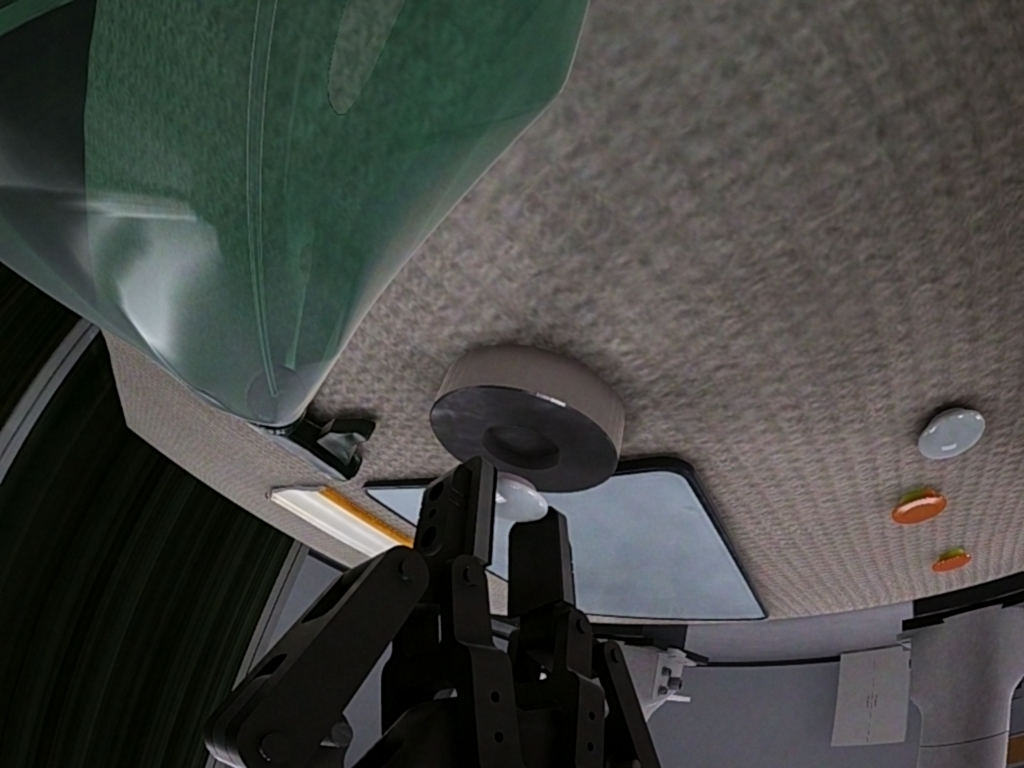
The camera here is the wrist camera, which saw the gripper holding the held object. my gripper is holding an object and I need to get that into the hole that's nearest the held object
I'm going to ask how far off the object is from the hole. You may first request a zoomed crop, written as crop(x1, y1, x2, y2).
crop(450, 380, 620, 550)
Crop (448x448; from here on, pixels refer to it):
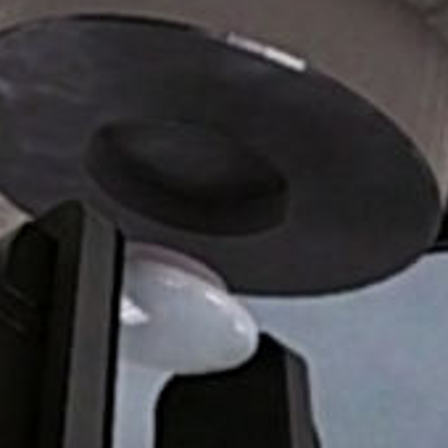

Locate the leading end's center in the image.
x=155, y=280

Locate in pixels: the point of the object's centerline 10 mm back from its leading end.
x=135, y=347

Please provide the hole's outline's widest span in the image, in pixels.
216 px

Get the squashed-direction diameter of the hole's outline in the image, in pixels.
104 px

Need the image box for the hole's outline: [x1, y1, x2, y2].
[82, 119, 292, 236]

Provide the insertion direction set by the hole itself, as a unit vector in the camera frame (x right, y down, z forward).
[0.27, -0.76, 0.59]

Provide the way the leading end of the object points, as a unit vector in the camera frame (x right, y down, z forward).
[0.25, -0.75, 0.61]

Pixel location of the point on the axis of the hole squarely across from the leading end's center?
x=153, y=289

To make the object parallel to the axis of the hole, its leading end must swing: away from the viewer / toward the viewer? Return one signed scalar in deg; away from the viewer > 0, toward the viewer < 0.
-1.6

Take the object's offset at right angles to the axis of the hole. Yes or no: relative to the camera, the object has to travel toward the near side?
No

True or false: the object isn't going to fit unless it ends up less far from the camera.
False
